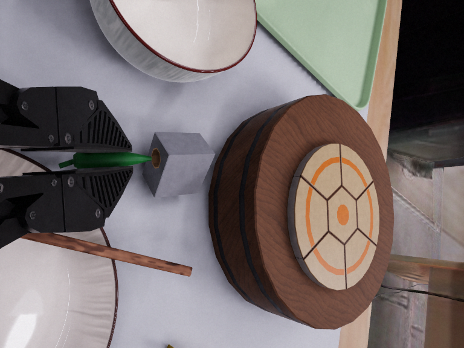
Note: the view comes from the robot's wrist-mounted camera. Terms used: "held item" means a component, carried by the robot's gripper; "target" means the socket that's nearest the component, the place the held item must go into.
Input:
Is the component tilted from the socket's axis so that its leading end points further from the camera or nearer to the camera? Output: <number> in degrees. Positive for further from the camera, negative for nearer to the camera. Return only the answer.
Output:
-8
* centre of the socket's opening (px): (155, 158)
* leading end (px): (151, 158)
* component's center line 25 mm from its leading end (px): (113, 159)
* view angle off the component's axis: 73°
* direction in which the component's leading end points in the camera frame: [0.86, -0.06, 0.51]
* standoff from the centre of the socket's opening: 3.6 mm
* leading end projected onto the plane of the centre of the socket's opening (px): (156, 158)
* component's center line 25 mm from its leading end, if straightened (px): (114, 159)
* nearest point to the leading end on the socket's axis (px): (150, 158)
